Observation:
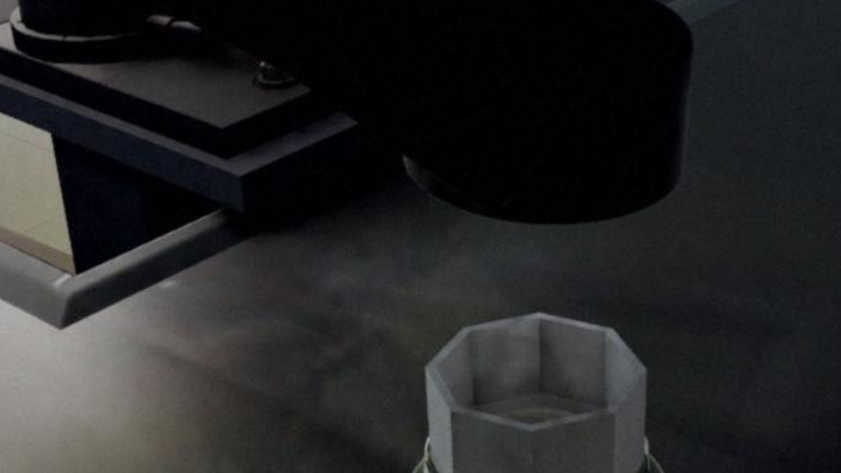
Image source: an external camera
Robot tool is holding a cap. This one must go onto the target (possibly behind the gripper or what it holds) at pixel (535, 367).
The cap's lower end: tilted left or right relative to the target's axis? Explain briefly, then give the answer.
Lower end at (543, 159)
10 mm back along its center line: (546, 89)
If it were straight, that would be at (541, 88)
The difference has a component of 4.7 px right
At about 7.79 px/mm, that's 4.7 / 7.79 = 0.6 mm
Its upper end leans asin(0.6 / 10) = 3° that way, so its lower end points left
Final answer: left
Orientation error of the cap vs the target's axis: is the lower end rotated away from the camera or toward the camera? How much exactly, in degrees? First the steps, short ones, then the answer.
Lower end at (543, 159)
10 mm back along its center line: (546, 89)
If it were straight, that would be at (541, 88)
The difference has a component of 0.8 px toward the camera
At about 2.87 px/mm, that's 0.8 / 2.87 = 0.3 mm
Its upper end leans asin(0.3 / 10) = 2° that way, so its lower end points away from the camera
Final answer: away, 2°
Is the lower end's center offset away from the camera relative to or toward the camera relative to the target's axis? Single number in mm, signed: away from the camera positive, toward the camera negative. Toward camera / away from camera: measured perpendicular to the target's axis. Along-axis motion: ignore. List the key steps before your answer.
Lower end at (543, 159), target at (535, 367)
Gap along the axis ≈ 33.0 mm
Pushed straight on, it lands at (547, 372)
Its miss has a component of 5.4 px toward the camera
Scale that way ≈ 3.82 px/mm
Offset = 5.4 / 3.82 = 1.4 mm
Final answer: -1.4
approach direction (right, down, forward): [0.03, 0.90, 0.43]
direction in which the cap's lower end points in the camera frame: [-0.03, 0.89, 0.46]
